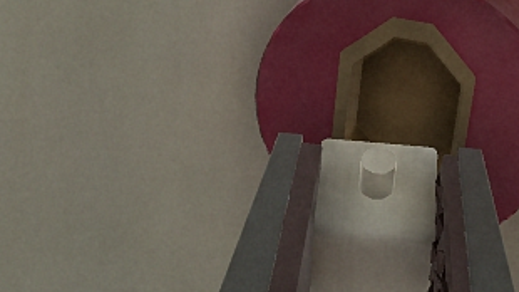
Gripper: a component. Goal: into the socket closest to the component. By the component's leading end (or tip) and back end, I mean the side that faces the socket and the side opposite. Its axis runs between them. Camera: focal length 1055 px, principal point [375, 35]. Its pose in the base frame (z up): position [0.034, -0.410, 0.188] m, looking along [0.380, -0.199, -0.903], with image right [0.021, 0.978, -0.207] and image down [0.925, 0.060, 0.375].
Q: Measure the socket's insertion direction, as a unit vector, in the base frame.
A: [0.00, 0.00, -1.00]

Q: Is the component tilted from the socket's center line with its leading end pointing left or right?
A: left

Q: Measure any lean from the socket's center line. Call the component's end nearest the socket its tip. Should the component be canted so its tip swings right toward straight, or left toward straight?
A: Right

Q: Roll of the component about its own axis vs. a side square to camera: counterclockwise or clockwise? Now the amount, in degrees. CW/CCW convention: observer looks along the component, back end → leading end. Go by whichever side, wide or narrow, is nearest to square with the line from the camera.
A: clockwise, 0.7 degrees

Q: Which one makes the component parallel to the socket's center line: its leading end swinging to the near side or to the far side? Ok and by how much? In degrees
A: far side, 16.4 degrees

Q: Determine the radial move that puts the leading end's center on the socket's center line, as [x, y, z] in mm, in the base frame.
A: [0.1, -0.1, 0.0]

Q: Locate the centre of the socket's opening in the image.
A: [400, 118]

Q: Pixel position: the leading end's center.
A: [376, 177]

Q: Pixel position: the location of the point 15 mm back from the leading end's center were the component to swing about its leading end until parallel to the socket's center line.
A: [354, 230]

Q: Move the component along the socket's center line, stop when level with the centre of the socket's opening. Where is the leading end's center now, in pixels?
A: [401, 118]
